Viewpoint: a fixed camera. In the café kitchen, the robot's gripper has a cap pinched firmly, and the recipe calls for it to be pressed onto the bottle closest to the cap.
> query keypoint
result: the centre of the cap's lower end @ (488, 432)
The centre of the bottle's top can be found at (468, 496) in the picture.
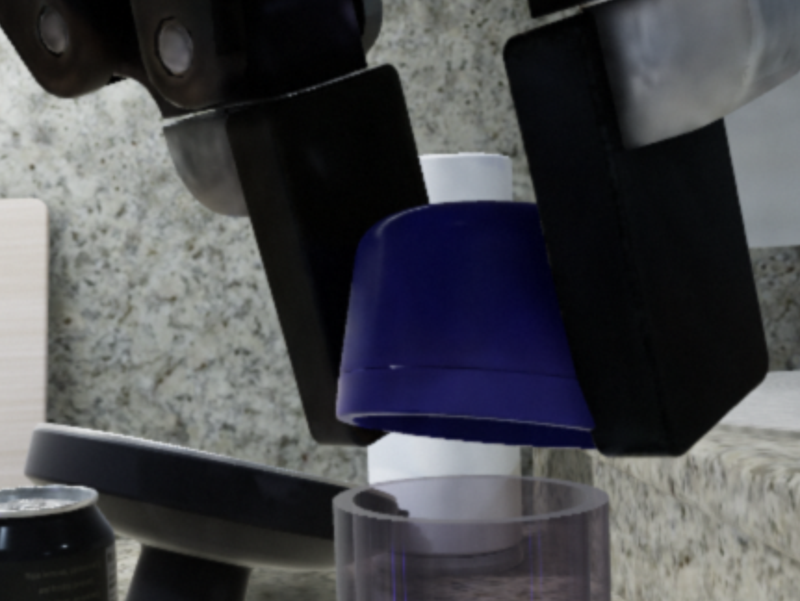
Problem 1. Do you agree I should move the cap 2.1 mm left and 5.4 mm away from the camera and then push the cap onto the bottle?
No. That move goes the wrong way. Tilt the cap's back end 6° left and 12° towards the camera, pivoting on its bottom. Shift the cap 2.1 mm left and 5.4 mm towards the camera. Then slide it straight on.
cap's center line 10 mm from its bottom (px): (496, 331)
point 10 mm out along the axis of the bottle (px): (464, 389)
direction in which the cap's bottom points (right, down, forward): [-0.10, 0.99, -0.11]
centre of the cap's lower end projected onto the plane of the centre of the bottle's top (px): (490, 486)
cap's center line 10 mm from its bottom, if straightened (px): (485, 329)
